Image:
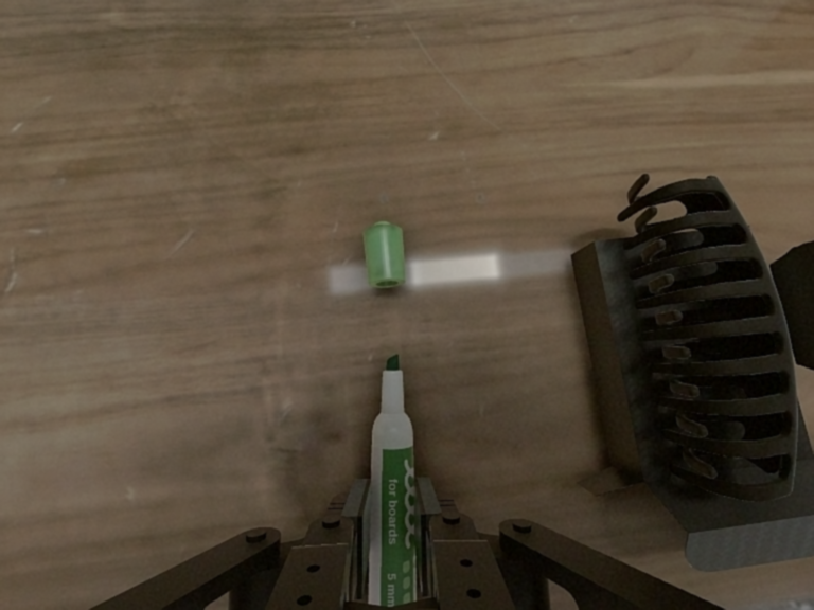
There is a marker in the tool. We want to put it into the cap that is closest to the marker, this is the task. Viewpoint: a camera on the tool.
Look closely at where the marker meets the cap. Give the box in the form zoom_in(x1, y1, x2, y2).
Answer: zoom_in(320, 230, 510, 420)
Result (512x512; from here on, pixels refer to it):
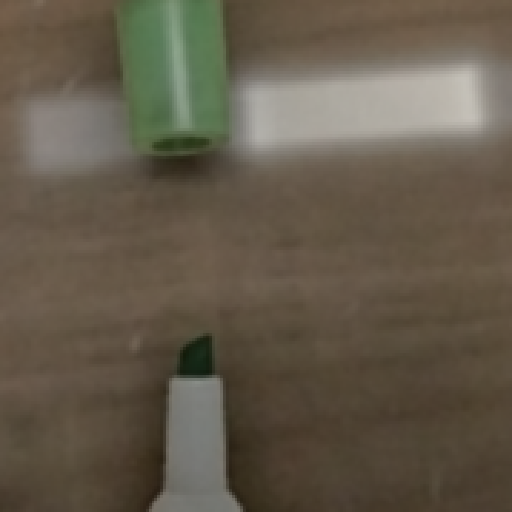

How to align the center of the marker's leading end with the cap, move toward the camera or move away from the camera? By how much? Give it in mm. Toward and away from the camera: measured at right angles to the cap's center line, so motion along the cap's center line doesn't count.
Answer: away, 0.3 mm

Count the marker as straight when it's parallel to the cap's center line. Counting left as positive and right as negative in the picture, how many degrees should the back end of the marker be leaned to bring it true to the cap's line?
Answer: -5°

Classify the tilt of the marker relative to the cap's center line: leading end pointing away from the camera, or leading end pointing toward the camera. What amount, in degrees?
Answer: 0°
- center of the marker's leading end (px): (201, 333)
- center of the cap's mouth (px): (181, 144)
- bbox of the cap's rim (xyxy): [150, 136, 211, 151]
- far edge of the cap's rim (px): (181, 150)
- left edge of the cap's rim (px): (150, 146)
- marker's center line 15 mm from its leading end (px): (201, 435)
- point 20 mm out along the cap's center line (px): (192, 270)
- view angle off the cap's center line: 77°
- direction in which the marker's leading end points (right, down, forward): [-0.01, -0.99, 0.16]

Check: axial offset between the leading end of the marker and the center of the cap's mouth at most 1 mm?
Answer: no
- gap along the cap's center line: 29.7 mm
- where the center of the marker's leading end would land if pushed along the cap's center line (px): (184, 143)
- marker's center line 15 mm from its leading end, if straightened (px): (210, 434)
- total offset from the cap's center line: 0.5 mm
